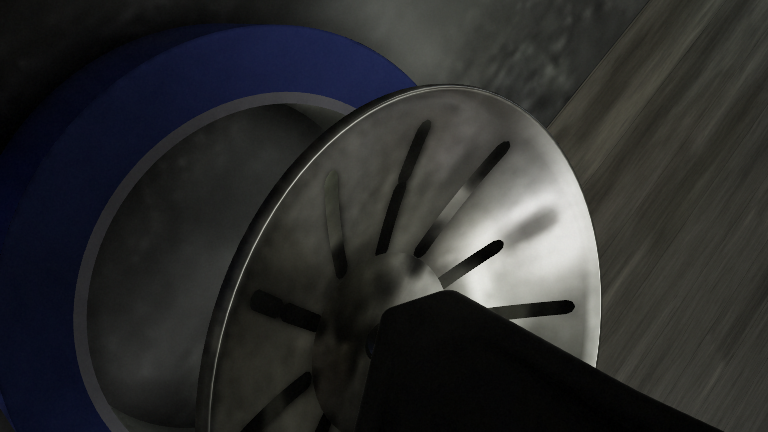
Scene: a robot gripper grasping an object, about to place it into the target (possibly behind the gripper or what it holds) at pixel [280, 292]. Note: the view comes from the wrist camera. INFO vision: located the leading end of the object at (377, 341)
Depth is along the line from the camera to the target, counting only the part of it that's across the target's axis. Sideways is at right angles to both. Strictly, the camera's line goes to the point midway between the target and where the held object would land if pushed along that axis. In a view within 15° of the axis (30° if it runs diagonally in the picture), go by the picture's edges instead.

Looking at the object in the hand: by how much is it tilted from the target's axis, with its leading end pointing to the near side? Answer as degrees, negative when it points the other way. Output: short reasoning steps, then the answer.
If it were straight, the object would be seen about 43° from end-on
It's seen about 45° from end-on
Its rear end leans 45 - 43 = 2° to the far side, so its leading end points to the near side
Final answer: 2

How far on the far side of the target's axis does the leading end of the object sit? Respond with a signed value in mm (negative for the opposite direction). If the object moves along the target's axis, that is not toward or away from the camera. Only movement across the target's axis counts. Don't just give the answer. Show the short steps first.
Leading end at (377, 341), target at (280, 292)
Gap along the axis ≈ 36.6 mm
Pushed straight in, it lands at (267, 281)
Its miss has a component of 16.5 px to the near side
Scale that way ≈ 4.11 px/mm
Offset = 16.5 / 4.11 = 4.0 mm
Final answer: -4.0

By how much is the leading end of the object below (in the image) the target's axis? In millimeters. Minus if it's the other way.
-0.6

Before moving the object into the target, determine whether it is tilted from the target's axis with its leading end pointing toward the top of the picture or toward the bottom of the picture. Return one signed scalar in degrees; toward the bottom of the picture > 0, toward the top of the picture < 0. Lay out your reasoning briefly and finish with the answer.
Leading end at (377, 341)
10 mm back along its center line: (420, 355)
If it were straight, that would be at (416, 361)
The difference has a component of 8.0 px toward the top of the picture
At about 6.54 px/mm, that's 8.0 / 6.54 = 1.2 mm
Its rear end leans asin(1.2 / 10) = 7° that way, so its leading end points toward the bottom of the picture
Final answer: 7

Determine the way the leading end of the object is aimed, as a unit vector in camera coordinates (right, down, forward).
[-0.68, -0.11, 0.72]

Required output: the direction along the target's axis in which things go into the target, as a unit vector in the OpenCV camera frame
[-0.61, -0.20, 0.77]

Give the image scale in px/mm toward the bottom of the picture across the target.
5.0

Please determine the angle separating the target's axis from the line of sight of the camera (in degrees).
35

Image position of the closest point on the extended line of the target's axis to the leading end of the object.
(391, 352)

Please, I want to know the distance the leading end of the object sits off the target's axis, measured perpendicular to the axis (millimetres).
4.1
